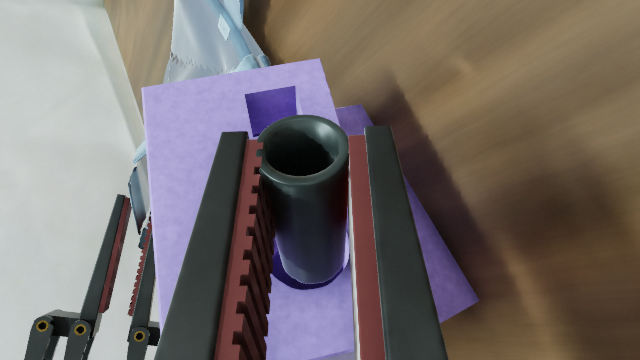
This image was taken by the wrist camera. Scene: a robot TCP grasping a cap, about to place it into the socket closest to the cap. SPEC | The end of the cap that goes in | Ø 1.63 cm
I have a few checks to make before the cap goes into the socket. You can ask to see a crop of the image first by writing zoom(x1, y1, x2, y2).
zoom(170, 20, 510, 360)
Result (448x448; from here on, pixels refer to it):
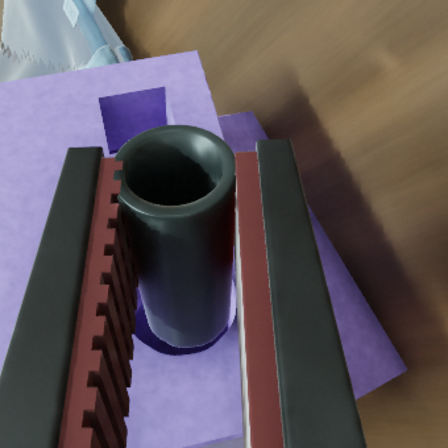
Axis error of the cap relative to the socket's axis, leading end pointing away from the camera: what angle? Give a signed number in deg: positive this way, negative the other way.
-12
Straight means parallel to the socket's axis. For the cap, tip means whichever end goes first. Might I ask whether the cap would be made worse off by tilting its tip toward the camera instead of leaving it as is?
Yes
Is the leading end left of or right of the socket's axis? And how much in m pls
Right, 0.0016 m
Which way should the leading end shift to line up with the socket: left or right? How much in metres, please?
Left, 0.0016 m
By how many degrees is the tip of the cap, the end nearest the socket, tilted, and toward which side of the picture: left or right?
4° to the right
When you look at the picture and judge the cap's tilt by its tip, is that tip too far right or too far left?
The tip is too far right.
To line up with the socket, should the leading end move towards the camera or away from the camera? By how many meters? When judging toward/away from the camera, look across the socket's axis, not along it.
Away, 0.0052 m
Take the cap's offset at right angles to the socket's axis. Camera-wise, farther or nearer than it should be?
Nearer
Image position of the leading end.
(188, 311)
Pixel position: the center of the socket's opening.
(179, 298)
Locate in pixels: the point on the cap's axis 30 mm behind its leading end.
(177, 204)
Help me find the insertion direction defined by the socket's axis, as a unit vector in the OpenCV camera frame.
[-0.02, 0.46, 0.89]
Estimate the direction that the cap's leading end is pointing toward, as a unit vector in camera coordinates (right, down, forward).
[0.04, 0.63, 0.78]
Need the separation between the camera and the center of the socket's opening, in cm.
12.2 cm
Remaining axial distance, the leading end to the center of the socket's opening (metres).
0.0084 m
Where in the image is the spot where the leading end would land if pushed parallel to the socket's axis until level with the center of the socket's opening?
(188, 324)
